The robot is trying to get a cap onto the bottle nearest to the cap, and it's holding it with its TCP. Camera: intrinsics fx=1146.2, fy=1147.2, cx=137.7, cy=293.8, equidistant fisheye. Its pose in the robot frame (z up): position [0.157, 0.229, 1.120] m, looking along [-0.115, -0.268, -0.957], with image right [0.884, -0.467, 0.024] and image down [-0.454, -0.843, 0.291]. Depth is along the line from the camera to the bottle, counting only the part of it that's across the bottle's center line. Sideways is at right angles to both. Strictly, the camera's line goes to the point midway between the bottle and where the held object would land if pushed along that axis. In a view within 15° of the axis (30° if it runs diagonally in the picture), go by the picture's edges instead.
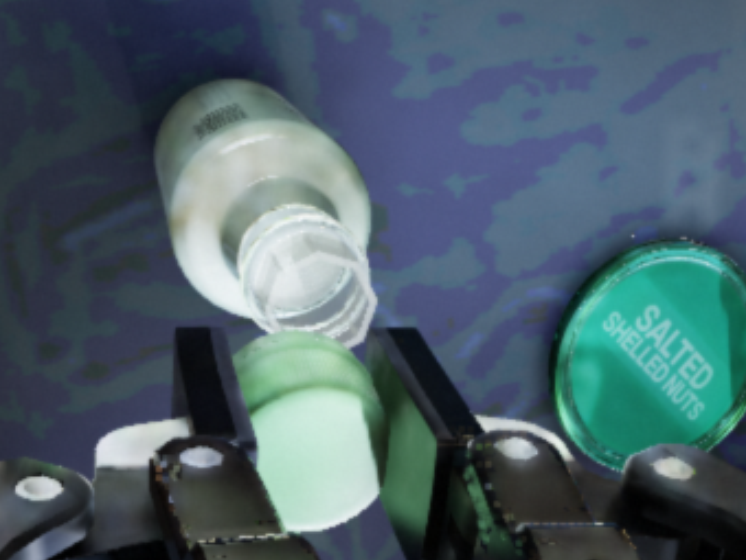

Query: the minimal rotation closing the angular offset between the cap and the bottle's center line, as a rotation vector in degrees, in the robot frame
[-4, 1, 0]
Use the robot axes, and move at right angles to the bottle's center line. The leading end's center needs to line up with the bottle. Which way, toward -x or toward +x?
+x
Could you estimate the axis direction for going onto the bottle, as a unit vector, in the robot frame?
[0.00, 0.00, -1.00]
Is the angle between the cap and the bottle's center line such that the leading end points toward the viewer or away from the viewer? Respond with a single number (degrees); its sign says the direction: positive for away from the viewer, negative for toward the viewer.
-4.4
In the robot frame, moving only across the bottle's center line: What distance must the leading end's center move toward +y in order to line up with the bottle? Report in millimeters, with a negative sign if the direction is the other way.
0.7
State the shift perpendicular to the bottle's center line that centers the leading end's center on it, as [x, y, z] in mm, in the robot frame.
[11.6, 0.7, 0.0]
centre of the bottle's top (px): [321, 306]
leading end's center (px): [290, 402]
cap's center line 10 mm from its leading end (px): [300, 433]
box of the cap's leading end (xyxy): [211, 329, 368, 471]
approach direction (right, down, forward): [-0.02, -0.29, 0.96]
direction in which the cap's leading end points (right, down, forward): [-0.04, -0.37, 0.93]
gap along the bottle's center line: 30.1 mm
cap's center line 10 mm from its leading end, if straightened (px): [300, 428]
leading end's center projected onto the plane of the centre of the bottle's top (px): [265, 339]
